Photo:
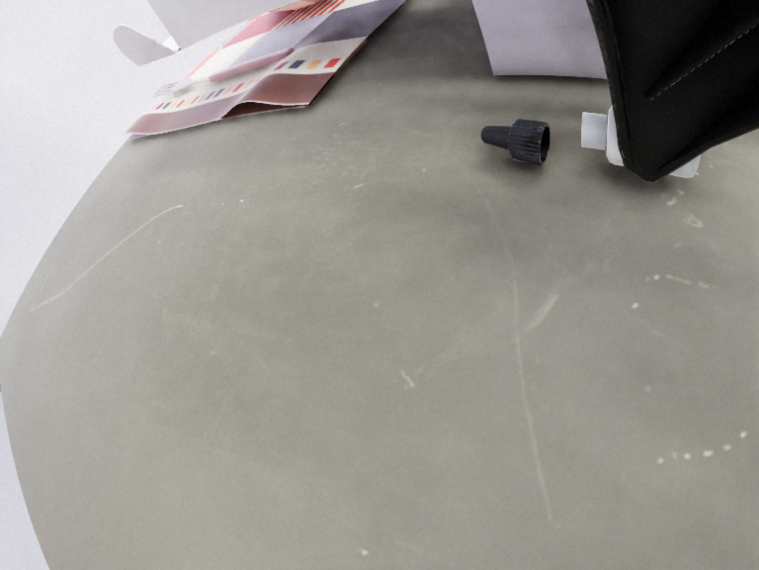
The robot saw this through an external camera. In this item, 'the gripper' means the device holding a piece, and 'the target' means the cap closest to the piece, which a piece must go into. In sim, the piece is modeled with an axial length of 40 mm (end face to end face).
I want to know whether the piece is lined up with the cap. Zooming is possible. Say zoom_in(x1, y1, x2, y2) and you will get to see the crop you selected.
zoom_in(510, 50, 630, 170)
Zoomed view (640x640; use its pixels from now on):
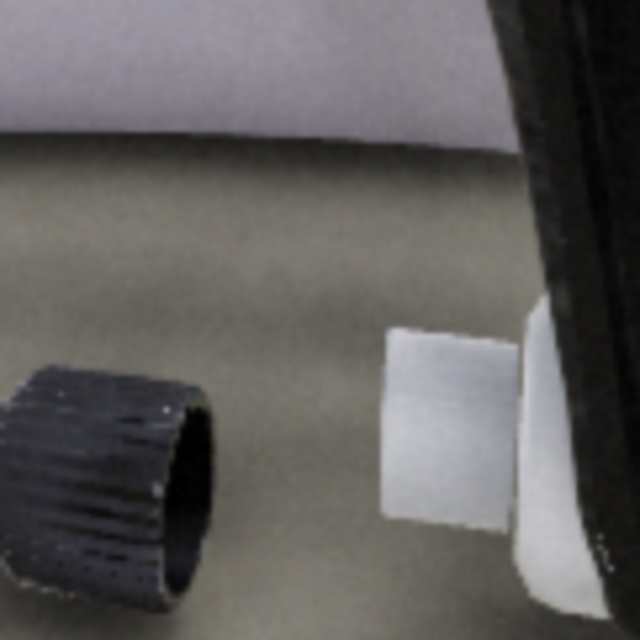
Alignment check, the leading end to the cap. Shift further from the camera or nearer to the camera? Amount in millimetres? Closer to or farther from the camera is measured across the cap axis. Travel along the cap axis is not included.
Further, 1.0 mm
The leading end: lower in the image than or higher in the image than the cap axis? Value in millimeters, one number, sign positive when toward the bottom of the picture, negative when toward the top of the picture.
-7.6
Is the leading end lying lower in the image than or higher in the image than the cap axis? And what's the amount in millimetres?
Higher, 7.6 mm
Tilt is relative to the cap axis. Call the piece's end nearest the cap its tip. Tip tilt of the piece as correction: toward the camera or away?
As correction, the tip should be tilted 6° away from the camera.
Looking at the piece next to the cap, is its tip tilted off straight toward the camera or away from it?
Its tip is tilted off toward the camera.
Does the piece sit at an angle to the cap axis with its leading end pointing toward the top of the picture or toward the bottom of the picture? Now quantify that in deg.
Down, 5 degrees
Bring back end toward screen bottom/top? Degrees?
Toward screen bottom, 5°
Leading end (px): [386, 422]
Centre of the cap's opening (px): [188, 501]
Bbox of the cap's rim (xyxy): [161, 405, 213, 596]
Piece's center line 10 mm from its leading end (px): [540, 442]
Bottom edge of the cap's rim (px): [175, 597]
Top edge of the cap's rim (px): [199, 405]
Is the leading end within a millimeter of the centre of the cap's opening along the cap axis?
No
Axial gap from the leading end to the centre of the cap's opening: 12.5 mm
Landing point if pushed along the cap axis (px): [198, 387]
